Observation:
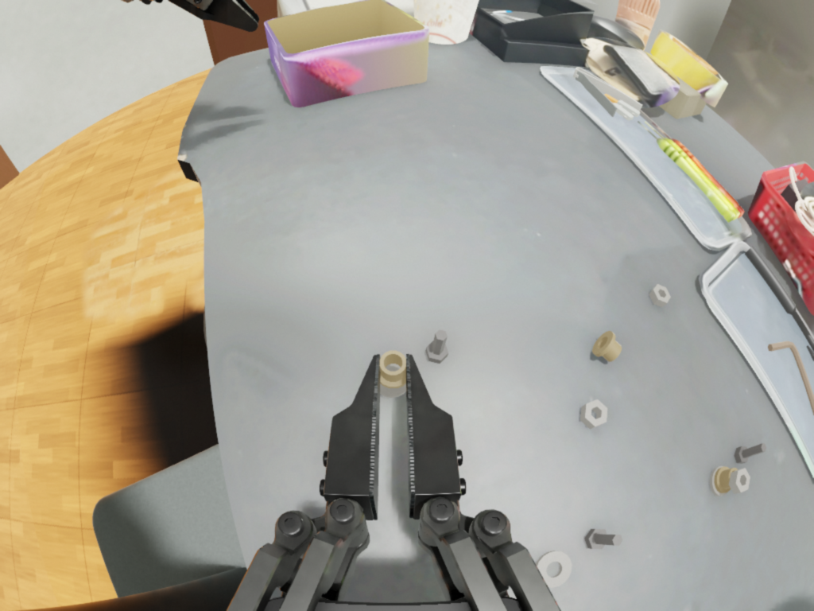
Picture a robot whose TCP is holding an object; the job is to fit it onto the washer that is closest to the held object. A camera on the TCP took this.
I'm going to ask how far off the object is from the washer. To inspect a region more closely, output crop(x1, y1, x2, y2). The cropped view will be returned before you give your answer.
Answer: crop(360, 330, 460, 430)
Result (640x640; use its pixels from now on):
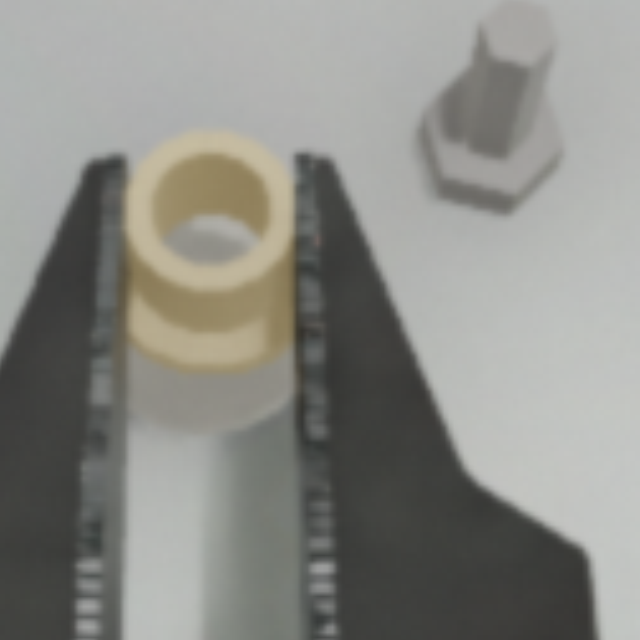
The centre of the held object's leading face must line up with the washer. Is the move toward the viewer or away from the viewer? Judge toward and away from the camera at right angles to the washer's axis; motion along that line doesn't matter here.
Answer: away
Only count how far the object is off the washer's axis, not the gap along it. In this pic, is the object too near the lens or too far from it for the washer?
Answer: Too near
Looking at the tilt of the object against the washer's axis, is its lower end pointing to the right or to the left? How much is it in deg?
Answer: right, 0.3°
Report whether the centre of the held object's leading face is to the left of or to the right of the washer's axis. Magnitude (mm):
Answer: right, 0.6 mm
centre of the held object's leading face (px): x=211, y=268
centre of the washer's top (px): x=202, y=310
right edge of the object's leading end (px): x=327, y=266
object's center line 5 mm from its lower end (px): x=211, y=236
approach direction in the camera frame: [-0.03, 0.50, 0.86]
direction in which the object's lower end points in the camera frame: [-0.03, 0.53, 0.85]
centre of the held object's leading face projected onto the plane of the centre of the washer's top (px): x=211, y=342
